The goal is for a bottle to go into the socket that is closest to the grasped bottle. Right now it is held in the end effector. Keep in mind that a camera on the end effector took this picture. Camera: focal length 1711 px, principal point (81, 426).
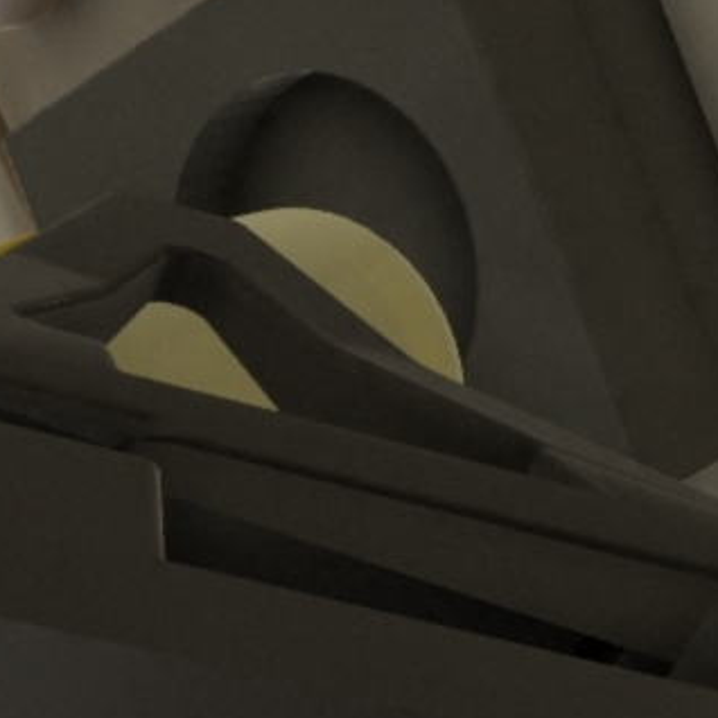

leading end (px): (316, 381)
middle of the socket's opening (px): (312, 266)
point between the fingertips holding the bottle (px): (110, 396)
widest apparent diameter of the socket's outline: 386 px
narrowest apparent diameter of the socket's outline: 297 px
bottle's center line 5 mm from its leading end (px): (290, 390)
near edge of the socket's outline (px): (465, 209)
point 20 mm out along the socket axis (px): (196, 301)
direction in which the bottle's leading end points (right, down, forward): [0.67, -0.23, 0.70]
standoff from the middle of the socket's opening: 6.0 mm
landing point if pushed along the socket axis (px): (349, 369)

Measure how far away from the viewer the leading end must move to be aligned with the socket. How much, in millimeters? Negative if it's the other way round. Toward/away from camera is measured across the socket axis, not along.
+0.3

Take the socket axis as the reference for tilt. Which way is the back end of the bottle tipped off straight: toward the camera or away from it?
The back end is tipped toward the camera.

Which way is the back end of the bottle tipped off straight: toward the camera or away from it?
The back end is tipped toward the camera.
